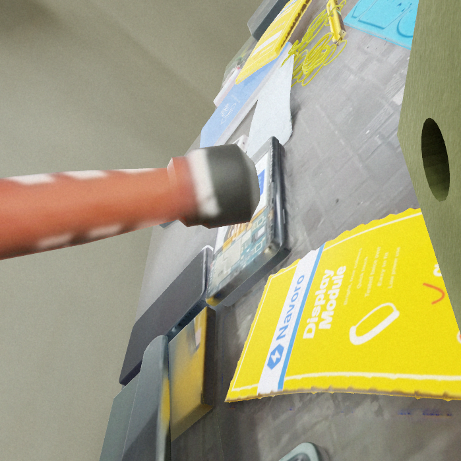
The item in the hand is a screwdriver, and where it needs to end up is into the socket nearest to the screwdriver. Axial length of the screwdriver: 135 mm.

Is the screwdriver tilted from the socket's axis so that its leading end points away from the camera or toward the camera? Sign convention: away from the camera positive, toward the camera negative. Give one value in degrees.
+13

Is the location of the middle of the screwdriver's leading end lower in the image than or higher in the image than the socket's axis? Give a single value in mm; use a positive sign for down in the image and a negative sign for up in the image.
-5

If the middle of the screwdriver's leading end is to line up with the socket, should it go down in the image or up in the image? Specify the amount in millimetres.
down, 5 mm

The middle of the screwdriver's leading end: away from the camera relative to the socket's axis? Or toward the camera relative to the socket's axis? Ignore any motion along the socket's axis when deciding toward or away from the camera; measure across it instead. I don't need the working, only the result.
away

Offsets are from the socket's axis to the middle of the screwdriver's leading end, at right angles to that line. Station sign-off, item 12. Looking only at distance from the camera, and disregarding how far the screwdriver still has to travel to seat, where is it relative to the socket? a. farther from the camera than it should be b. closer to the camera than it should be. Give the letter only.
a
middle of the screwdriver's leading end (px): [255, 182]
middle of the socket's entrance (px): [434, 161]
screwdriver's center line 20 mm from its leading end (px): [152, 196]
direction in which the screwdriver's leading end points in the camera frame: [0.96, -0.20, 0.19]
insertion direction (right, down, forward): [0.97, -0.23, -0.06]
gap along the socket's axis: 35 mm
